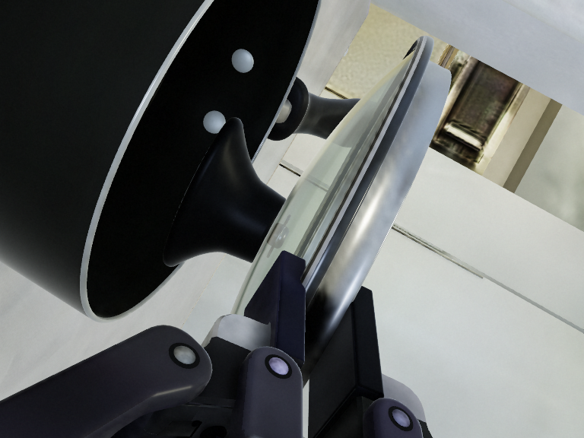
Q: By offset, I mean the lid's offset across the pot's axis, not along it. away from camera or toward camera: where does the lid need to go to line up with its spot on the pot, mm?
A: away from camera, 6.1 mm
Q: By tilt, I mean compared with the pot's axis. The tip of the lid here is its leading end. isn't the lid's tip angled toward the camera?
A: yes
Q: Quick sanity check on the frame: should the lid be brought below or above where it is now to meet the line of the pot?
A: Above
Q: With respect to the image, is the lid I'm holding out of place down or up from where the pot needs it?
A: down
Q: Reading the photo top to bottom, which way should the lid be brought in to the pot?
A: Toward the top
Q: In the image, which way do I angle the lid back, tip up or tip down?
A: Tip up
